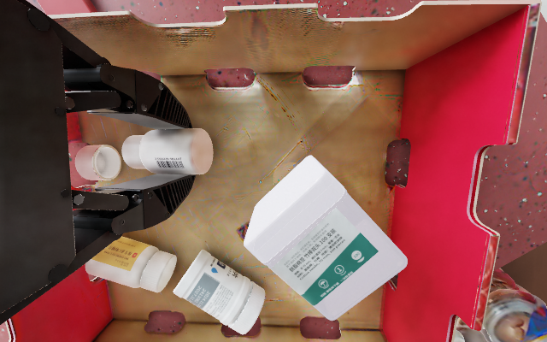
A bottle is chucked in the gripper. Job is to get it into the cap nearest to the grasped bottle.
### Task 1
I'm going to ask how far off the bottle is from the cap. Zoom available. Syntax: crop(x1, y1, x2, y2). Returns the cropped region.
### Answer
crop(10, 0, 250, 240)
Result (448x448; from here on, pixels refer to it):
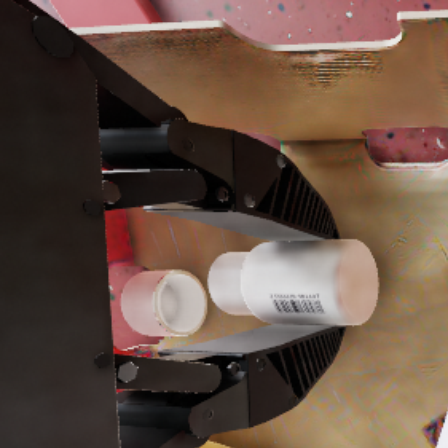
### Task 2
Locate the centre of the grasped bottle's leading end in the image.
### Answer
[235, 283]
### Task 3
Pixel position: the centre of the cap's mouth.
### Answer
[182, 303]
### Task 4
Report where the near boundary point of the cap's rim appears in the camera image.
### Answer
[157, 304]
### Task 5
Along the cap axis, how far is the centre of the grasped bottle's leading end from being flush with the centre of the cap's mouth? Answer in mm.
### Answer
34.4 mm
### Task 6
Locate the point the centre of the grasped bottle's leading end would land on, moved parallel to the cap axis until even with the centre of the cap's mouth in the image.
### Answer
[157, 284]
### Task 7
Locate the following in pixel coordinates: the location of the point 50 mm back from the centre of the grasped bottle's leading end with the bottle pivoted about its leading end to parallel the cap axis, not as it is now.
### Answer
[351, 282]
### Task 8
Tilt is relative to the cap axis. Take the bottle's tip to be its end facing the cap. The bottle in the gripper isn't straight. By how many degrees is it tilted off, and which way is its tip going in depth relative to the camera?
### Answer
8°, tip away from the camera
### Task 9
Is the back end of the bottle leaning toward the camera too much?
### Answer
Yes
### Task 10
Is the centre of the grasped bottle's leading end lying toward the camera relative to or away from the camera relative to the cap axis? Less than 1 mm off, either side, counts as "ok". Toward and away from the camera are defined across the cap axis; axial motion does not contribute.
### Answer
toward
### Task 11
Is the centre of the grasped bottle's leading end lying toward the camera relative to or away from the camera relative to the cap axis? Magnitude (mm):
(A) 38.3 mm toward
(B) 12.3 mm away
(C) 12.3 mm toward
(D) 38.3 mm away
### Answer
C
